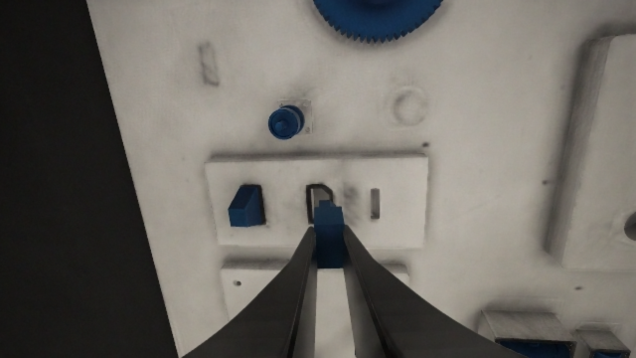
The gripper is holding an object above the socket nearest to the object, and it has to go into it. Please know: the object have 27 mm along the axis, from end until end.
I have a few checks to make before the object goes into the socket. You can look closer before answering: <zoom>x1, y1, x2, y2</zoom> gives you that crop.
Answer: <zoom>280, 160, 380, 260</zoom>
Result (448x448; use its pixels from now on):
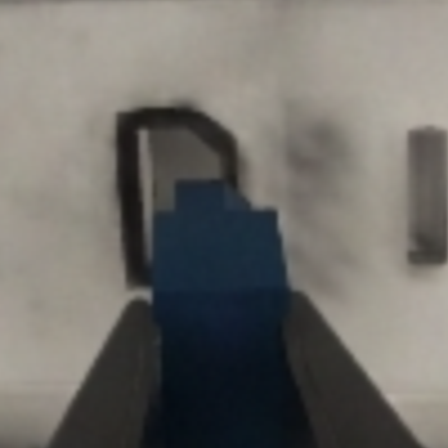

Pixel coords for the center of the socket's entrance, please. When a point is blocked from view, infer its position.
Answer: [181, 199]

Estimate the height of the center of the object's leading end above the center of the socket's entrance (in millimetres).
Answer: 14.3 mm

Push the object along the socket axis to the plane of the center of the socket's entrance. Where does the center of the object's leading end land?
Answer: [225, 197]

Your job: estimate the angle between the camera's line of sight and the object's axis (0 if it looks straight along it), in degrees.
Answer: 28°

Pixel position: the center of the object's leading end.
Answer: [214, 249]

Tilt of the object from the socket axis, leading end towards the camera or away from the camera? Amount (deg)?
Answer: towards, 1°

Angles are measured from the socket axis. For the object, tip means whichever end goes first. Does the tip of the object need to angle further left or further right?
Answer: Further right

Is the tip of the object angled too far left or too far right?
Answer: Too far left

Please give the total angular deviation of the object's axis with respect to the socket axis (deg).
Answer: 8°
